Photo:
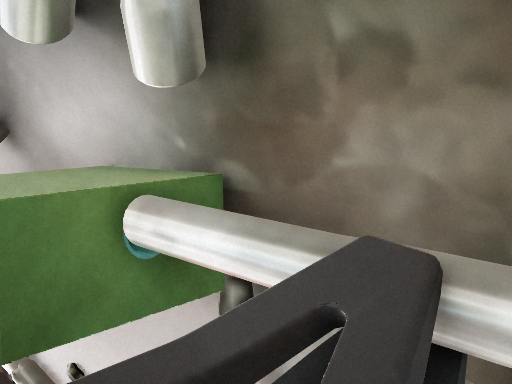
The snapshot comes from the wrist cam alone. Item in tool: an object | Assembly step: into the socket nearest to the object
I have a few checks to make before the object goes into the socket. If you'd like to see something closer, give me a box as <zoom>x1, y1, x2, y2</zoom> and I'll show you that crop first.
<zoom>0, 80, 250, 330</zoom>
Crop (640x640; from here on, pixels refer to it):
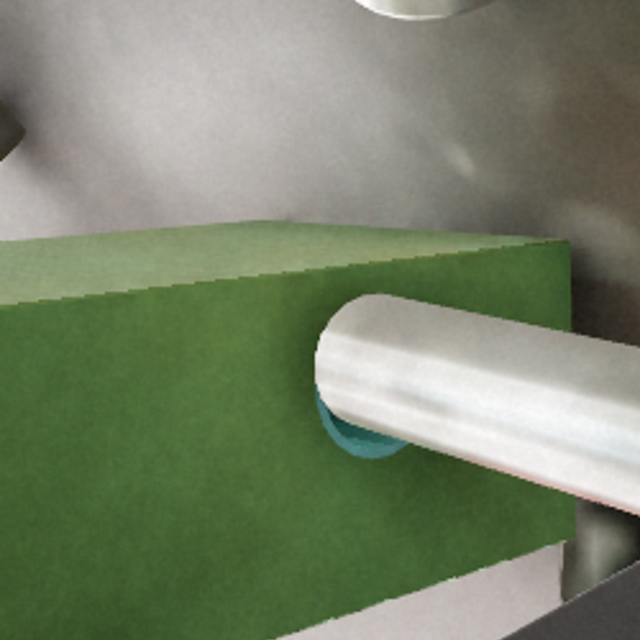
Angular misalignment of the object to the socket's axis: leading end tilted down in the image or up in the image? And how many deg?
up, 4°
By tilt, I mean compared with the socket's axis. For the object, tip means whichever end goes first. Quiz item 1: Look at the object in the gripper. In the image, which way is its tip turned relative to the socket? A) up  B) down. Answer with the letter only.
A
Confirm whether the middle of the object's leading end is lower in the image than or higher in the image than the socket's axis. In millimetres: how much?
higher, 1.6 mm
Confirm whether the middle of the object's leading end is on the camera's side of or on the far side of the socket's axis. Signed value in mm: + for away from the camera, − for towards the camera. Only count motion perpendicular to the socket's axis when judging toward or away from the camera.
-5.8
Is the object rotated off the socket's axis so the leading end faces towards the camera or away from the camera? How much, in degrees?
away, 6°
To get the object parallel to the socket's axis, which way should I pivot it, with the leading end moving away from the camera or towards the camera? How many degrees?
towards, 6°
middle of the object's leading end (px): (363,357)
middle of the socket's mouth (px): (380,376)
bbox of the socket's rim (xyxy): [323, 304, 433, 448]
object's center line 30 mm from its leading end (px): (573,412)
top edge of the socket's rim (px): (392,304)
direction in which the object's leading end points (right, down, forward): [-0.70, -0.12, 0.70]
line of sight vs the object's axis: 36°
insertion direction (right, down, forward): [-0.78, -0.07, 0.62]
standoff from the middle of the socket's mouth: 3.7 mm
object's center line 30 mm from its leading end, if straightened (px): (602,391)
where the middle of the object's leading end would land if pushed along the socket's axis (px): (338,353)
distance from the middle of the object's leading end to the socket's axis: 6.0 mm
